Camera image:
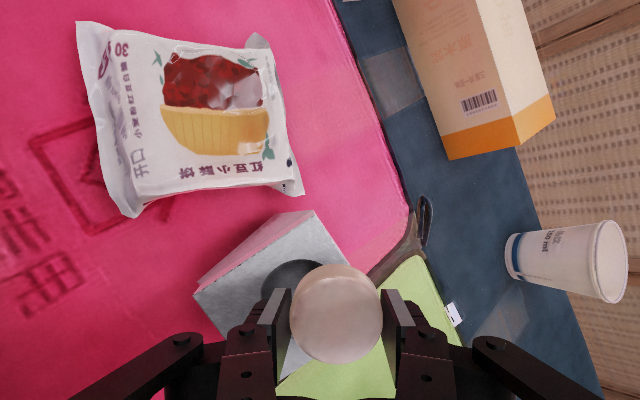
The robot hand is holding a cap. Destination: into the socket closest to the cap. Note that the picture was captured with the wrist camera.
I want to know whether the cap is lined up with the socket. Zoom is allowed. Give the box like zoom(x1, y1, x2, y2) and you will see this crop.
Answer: zoom(170, 150, 420, 400)
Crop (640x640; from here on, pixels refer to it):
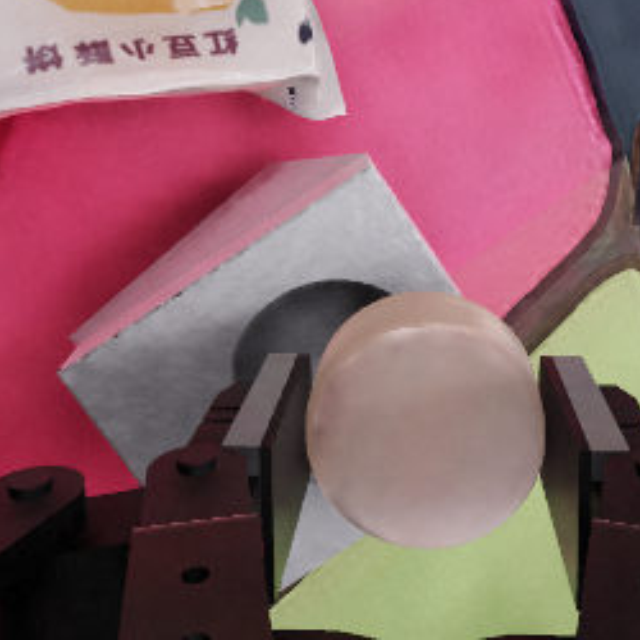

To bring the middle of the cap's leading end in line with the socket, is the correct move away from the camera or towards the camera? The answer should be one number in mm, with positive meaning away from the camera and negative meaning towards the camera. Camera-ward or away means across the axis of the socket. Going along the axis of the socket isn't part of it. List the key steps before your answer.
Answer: Leading end at [425, 398], socket at [335, 383]
Gap along the axis ≈ 14.3 mm
Pushed straight in, it lands at [416, 368]
Its miss has a component of 0.4 px towards the camera
Scale that way ≈ 4.88 px/mm
Offset = 0.4 / 4.88 = 0.1 mm
Answer: 0.1

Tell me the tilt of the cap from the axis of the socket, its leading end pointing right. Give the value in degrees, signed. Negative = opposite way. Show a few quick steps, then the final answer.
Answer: Leading end at [425, 398]
10 mm back along its center line: [424, 423]
If it were straight, that would be at [432, 422]
The difference has a component of 7.5 px left
At about 5.87 px/mm, that's 7.5 / 5.87 = 1.3 mm
Its tail end leans asin(1.3 / 10) = 7° that way, so its leading end points right
Answer: 7
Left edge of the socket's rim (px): [229, 401]
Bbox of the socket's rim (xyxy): [228, 279, 441, 484]
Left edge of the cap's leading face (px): [315, 412]
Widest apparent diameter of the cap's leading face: 224 px
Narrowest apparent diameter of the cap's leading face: 212 px
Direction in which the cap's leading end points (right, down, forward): [0.06, -0.11, 0.99]
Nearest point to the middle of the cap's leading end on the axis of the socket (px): [337, 414]
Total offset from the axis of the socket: 16.2 mm
